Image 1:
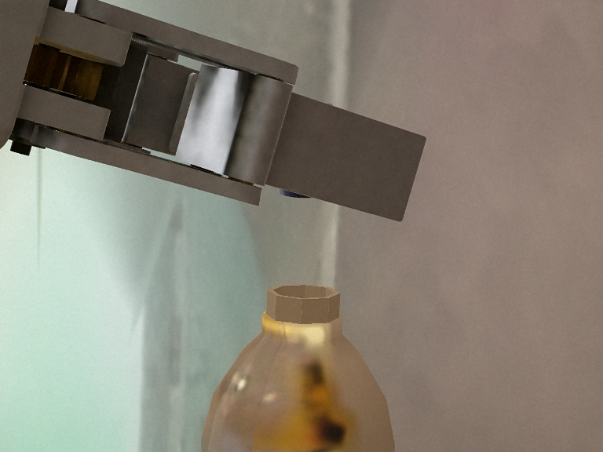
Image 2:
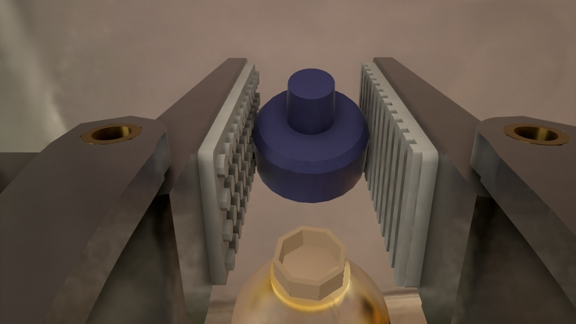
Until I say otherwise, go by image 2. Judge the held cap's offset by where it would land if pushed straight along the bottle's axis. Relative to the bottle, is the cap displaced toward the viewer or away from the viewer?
Away from the viewer
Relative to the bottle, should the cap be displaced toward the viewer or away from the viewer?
Toward the viewer
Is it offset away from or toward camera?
Away
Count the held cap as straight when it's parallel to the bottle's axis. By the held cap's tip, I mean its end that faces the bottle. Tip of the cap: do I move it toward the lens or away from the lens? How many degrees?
Toward the lens, 10°
